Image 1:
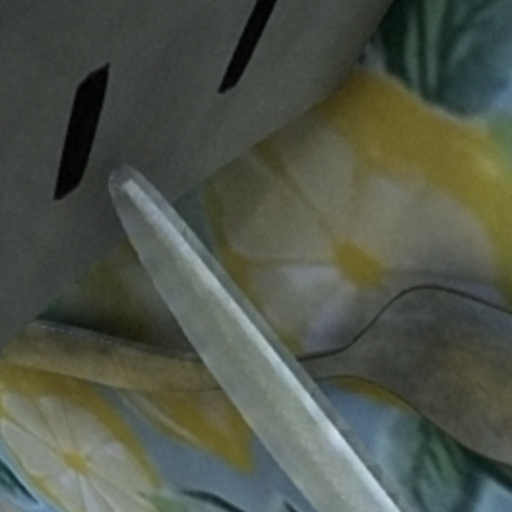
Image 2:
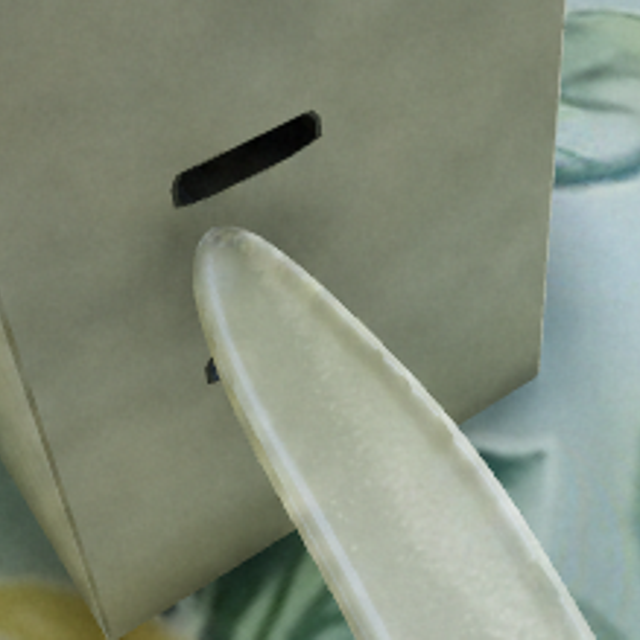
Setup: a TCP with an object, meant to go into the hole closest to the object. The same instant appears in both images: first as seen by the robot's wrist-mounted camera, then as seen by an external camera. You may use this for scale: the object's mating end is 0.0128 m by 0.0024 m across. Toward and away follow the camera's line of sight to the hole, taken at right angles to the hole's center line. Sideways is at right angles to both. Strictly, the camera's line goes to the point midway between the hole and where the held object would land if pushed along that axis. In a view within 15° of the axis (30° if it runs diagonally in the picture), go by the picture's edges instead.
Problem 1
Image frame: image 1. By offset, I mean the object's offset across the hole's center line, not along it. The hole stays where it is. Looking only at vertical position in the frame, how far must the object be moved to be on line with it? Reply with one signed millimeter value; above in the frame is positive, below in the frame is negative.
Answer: +1.0 mm

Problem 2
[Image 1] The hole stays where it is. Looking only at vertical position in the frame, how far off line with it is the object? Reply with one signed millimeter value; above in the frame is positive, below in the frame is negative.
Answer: -1.0 mm

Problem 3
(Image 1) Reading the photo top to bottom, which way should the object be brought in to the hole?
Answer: Toward the top

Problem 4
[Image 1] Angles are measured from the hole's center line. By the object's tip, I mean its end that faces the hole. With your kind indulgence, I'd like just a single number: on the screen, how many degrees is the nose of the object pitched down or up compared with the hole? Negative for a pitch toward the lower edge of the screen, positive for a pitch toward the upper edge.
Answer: +14°

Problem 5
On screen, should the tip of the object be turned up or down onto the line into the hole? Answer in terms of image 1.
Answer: down

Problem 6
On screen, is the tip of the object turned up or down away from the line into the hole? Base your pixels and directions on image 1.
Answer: up

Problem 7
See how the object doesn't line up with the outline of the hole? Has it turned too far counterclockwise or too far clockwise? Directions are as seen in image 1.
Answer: counterclockwise

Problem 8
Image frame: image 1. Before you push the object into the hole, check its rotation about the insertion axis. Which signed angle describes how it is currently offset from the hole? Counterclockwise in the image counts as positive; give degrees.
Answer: +8°

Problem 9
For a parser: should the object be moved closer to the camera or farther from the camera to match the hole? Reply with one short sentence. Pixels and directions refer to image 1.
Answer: It should be moved closer to the camera.
